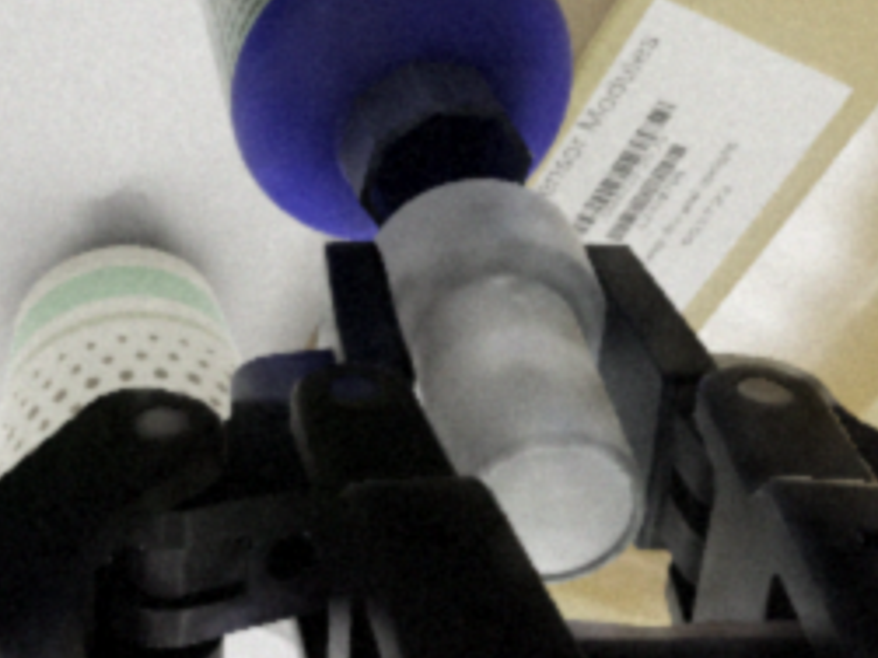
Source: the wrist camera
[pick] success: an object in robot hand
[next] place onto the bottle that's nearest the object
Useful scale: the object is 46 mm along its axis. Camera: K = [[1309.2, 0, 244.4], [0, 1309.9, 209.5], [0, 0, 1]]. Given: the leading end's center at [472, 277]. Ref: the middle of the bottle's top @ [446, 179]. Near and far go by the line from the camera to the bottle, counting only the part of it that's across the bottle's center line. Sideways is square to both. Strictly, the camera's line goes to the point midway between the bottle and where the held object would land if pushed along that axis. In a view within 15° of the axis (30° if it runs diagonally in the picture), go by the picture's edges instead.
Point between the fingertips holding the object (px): [468, 306]
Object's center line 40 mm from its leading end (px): [540, 478]
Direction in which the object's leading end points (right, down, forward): [-0.02, -0.46, 0.89]
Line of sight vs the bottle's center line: 36.5°
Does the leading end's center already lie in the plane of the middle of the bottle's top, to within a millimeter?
No
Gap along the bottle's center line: 8.7 mm
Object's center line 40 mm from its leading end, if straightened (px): [583, 505]
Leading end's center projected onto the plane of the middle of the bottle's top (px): [453, 239]
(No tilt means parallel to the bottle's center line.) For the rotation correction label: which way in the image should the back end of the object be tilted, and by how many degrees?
Right, 3.8°
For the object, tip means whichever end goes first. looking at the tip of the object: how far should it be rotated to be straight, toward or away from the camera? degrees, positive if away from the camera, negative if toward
-8.6°
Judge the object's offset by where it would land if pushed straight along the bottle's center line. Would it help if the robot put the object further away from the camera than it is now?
No
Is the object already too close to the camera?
No
